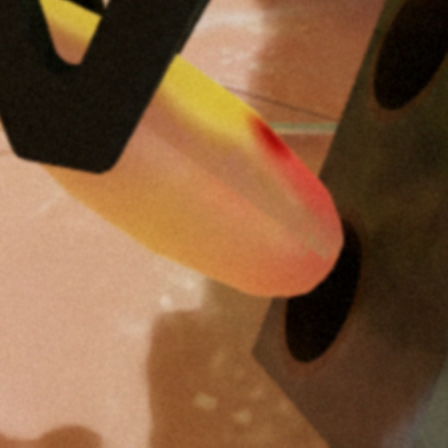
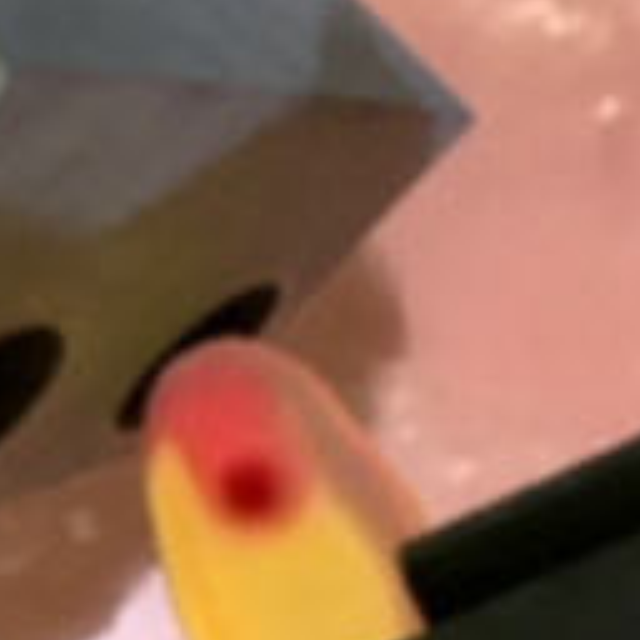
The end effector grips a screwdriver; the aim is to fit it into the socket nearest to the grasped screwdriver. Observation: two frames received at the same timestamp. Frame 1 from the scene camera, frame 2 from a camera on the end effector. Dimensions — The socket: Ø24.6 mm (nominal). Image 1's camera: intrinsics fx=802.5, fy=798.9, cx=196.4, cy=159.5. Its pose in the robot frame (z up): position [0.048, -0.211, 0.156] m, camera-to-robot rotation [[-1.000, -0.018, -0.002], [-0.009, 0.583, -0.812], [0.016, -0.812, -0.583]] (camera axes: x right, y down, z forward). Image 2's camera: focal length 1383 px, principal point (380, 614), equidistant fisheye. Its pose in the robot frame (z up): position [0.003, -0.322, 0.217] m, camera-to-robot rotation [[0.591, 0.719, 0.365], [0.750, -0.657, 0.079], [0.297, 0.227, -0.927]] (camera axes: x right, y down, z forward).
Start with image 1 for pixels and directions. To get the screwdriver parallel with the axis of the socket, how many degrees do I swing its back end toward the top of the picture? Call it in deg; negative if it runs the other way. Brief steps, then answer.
Leading end at (327, 268)
30 mm back along its center line: (176, 162)
If it were straight, that would be at (156, 209)
The difference has a component of 51.7 px toward the top of the picture
At about 6.37 px/mm, that's 51.7 / 6.37 = 8.1 mm
Its back end leans asin(8.1 / 30) = 16° that way, so its leading end points toward the bottom of the picture
Answer: -16
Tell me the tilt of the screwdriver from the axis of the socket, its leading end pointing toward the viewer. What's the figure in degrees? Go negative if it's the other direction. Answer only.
8
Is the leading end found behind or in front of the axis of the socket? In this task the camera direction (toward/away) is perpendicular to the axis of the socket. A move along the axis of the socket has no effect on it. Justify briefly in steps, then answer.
Image 1: leading end at (327, 268), socket at (320, 289)
Image 2: leading end at (199, 357), socket at (199, 358)
Let g be the gap along the axis, d the offset away from image 1's camera, and s the offset downward in image 1
s ≈ -3.6 mm
In image 1 it looks -0.1 mm out along the axis: 0.91 g + 0.42 d + 0.01 s = -0.1
In image 2 it looks 0.1 mm across the axis (right is positive): -0.84 d + 0.54 s = 0.1
Solving: g = 1.1 mm, d = -2.4 mm
Answer: In front
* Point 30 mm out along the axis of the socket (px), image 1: (152, 231)
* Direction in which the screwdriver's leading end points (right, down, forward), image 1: [0.81, 0.58, 0.07]
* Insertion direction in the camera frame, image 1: [0.91, 0.34, 0.23]
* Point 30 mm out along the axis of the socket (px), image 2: (375, 557)
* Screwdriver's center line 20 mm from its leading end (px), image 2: (274, 514)
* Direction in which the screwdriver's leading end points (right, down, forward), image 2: [-0.43, -0.88, 0.18]
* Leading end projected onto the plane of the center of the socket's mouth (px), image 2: (193, 350)
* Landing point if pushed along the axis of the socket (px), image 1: (333, 270)
